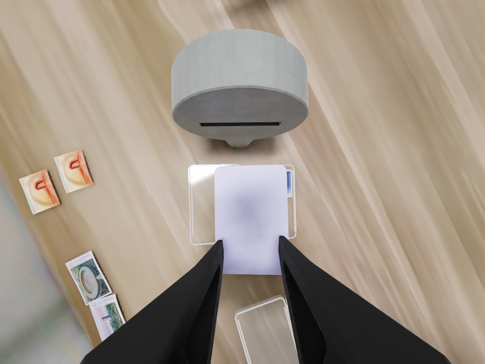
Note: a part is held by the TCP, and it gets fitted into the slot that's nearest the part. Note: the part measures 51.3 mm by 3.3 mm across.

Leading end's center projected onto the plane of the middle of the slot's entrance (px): (248, 127)

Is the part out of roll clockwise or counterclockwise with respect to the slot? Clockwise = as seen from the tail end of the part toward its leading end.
Counterclockwise

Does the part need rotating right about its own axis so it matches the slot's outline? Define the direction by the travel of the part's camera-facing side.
Yes
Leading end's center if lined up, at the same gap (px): (241, 164)

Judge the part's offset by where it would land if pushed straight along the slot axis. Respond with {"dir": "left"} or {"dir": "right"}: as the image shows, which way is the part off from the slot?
{"dir": "right"}
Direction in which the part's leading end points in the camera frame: [-0.02, -1.00, 0.04]

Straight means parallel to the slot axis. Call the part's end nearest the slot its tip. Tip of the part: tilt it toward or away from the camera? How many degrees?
Toward, 2°
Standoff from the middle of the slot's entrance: 27.6 mm
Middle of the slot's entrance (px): (240, 124)

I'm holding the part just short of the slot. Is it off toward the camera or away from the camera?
It's off away from the camera.

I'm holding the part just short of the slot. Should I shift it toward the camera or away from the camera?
I should shift it toward the camera.
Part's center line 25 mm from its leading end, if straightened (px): (250, 200)
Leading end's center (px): (249, 165)
